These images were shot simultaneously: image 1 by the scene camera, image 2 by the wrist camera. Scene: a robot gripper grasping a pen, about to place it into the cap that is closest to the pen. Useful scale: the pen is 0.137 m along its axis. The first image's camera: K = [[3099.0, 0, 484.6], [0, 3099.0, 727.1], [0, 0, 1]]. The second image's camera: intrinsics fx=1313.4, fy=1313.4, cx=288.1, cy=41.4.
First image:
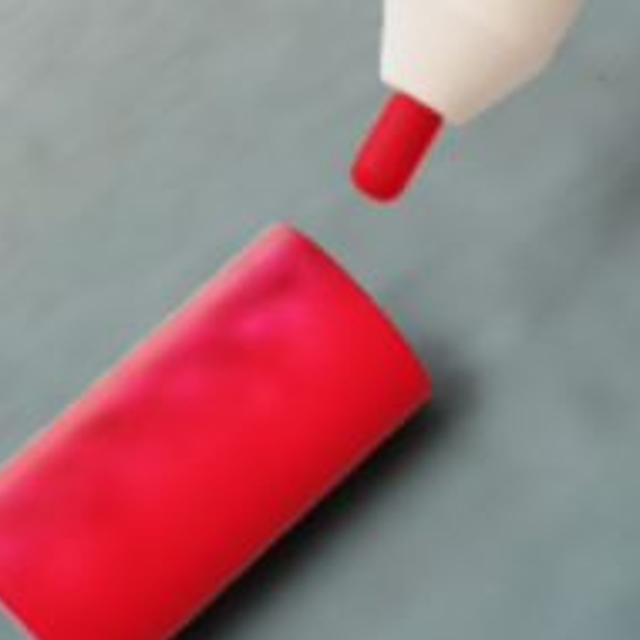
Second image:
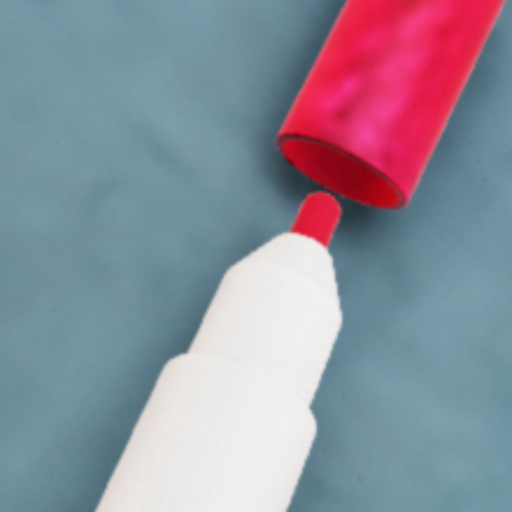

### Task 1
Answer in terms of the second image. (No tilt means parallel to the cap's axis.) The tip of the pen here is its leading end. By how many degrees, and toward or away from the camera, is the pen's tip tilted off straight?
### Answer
20 degrees, away from the camera.
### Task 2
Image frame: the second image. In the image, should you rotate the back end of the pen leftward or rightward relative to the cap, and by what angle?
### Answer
Leftward, 3°
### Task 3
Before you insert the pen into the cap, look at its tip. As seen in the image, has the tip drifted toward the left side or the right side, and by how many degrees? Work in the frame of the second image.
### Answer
The left side, 3 degrees
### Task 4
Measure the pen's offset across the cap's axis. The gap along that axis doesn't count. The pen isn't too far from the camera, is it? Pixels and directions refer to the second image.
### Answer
No, it isn't.
